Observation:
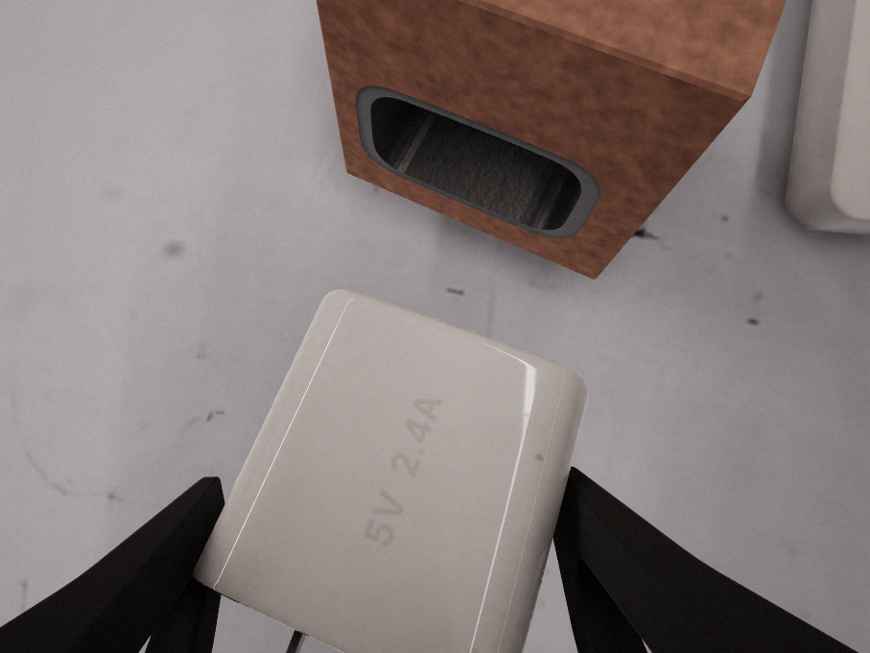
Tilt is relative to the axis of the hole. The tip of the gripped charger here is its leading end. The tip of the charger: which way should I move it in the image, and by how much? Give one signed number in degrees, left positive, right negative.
-5°

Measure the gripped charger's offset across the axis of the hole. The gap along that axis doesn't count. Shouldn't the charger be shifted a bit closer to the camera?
No

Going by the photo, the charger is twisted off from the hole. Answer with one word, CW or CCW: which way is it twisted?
CCW

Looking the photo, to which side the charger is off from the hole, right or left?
Right

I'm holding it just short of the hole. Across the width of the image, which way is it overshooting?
To the right.

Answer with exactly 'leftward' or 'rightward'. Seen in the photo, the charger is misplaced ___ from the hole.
rightward

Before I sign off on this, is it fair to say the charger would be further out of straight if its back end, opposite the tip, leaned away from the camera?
No

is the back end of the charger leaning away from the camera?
no

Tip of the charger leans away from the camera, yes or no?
Yes
